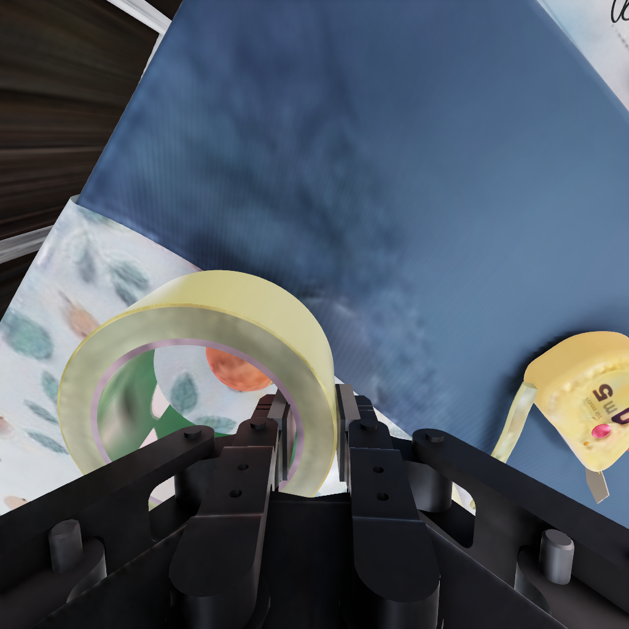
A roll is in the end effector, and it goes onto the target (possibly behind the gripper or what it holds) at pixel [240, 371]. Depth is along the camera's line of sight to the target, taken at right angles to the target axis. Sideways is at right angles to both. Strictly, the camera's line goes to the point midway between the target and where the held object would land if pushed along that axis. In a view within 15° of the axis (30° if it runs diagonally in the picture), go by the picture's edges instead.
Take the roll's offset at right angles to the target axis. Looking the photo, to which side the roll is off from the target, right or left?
Left
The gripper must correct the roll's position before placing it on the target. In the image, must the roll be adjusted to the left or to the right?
To the right
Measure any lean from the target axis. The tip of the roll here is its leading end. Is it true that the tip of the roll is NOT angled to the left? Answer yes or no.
yes
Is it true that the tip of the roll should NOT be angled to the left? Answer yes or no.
no
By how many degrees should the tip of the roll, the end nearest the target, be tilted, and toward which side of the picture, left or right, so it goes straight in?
2° to the left
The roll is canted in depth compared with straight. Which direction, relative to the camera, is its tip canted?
Away from the camera
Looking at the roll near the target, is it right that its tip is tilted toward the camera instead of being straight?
No
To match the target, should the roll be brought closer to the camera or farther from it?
Farther
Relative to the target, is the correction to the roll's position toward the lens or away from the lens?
Away from the lens
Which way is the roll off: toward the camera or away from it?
Toward the camera, 1.9 mm.
